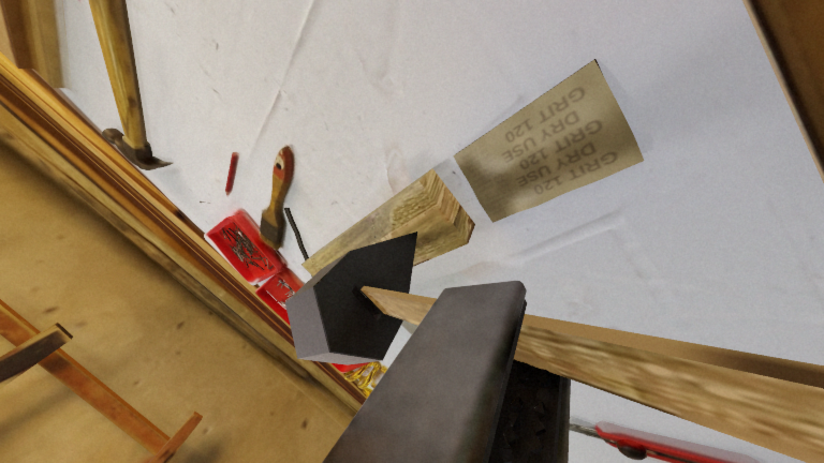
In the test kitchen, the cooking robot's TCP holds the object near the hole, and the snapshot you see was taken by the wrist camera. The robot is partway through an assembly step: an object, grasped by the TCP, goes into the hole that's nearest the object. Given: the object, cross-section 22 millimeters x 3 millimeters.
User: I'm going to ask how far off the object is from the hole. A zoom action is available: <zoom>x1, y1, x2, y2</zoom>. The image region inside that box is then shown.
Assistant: <zoom>330, 190, 470, 330</zoom>
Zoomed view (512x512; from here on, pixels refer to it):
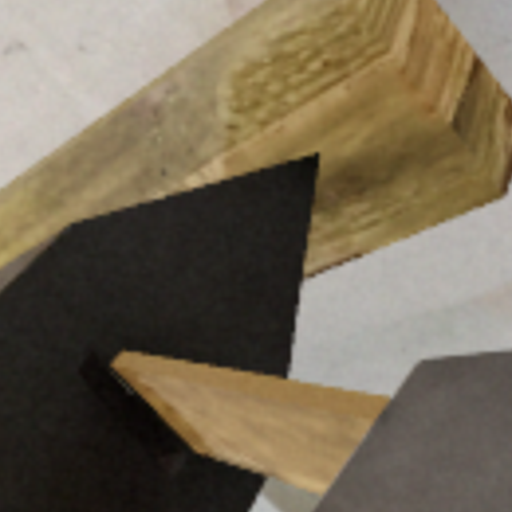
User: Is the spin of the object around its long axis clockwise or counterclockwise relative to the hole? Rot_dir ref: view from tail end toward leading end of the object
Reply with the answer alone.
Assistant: counterclockwise
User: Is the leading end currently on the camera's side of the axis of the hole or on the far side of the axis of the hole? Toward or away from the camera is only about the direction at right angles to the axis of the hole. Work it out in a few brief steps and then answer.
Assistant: Leading end at (160, 401), hole at (130, 412)
Gap along the axis ≈ 6.1 mm
Pushed straight in, it lands at (138, 410)
Its miss has a component of 8.4 px away from the camera
Scale that way ≈ 4.84 px/mm
Offset = 8.4 / 4.84 = 1.7 mm
Answer: far side
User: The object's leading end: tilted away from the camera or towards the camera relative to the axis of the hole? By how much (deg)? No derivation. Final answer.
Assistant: away, 17 degrees
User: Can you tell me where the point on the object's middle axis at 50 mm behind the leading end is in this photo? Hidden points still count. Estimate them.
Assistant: (336, 449)
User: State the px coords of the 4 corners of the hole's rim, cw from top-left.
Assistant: (92, 351), (182, 451), (168, 472), (75, 371)
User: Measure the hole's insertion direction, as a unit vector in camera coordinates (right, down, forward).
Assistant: [-0.70, 0.39, 0.60]
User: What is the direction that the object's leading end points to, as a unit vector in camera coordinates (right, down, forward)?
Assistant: [-0.55, 0.12, 0.83]
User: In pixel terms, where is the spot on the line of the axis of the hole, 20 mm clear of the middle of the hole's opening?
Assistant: (206, 384)
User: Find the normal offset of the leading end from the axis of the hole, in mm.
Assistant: 1.7 mm
